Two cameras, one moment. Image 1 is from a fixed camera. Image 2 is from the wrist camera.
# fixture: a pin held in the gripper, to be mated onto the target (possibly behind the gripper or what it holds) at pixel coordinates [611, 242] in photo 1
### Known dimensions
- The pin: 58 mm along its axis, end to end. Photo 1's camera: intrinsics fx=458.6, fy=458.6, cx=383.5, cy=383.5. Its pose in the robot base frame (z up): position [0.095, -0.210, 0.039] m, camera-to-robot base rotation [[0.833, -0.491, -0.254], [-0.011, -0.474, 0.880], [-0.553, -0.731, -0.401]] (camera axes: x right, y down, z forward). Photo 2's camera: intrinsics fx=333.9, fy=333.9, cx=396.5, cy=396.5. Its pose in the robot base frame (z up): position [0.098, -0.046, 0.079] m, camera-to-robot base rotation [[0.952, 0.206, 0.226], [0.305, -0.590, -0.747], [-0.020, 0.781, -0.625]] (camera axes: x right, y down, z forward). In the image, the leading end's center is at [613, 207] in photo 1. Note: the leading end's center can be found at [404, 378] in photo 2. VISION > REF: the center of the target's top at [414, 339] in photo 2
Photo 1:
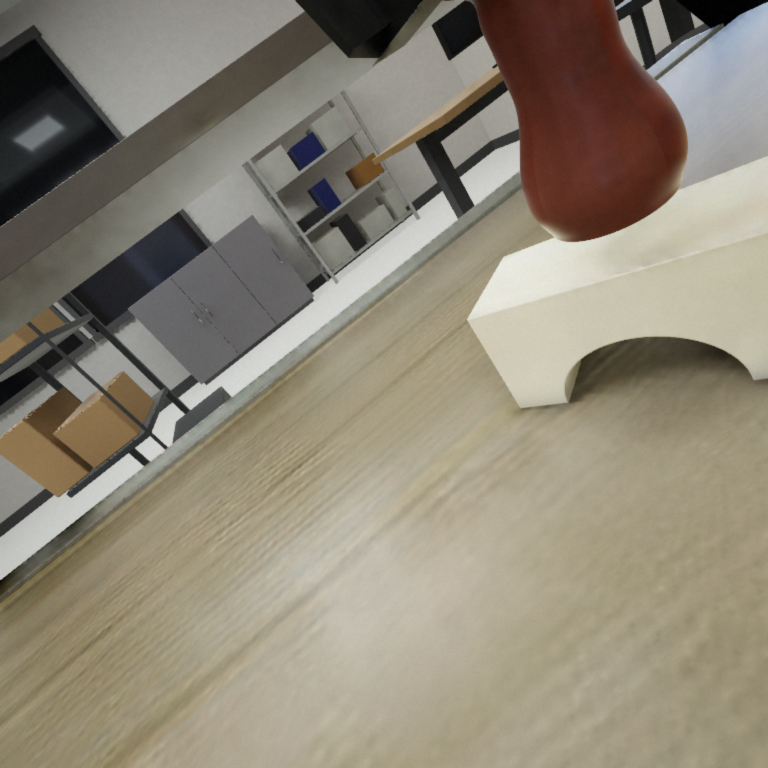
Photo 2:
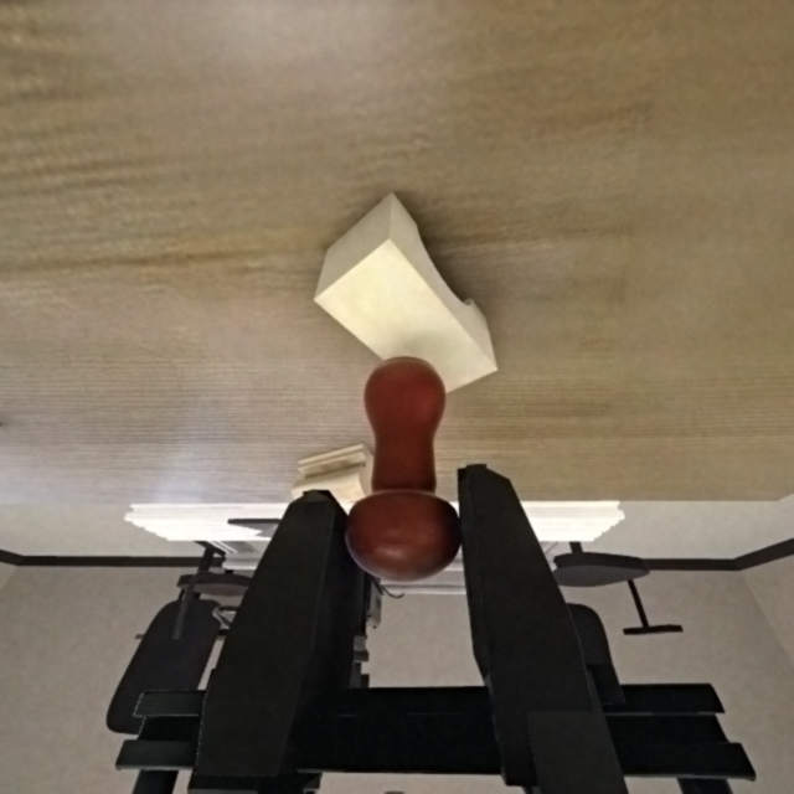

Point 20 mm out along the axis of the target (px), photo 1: [574, 151]
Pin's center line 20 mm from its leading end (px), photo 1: [574, 97]
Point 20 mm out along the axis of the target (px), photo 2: [415, 385]
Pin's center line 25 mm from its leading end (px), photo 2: [404, 447]
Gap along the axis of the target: 10 mm
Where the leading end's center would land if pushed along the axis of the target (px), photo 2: [405, 357]
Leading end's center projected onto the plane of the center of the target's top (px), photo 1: [631, 252]

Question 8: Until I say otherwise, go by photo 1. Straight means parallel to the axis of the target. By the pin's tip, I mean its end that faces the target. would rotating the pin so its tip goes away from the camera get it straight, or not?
no

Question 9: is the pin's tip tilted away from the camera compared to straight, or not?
yes

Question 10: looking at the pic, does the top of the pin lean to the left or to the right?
right

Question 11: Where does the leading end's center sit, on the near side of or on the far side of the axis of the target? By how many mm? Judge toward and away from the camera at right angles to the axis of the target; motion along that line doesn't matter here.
8 mm to the near side

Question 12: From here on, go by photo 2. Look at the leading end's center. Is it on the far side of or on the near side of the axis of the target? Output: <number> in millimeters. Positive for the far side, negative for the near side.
8

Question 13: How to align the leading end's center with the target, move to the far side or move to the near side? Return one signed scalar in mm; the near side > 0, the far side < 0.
8
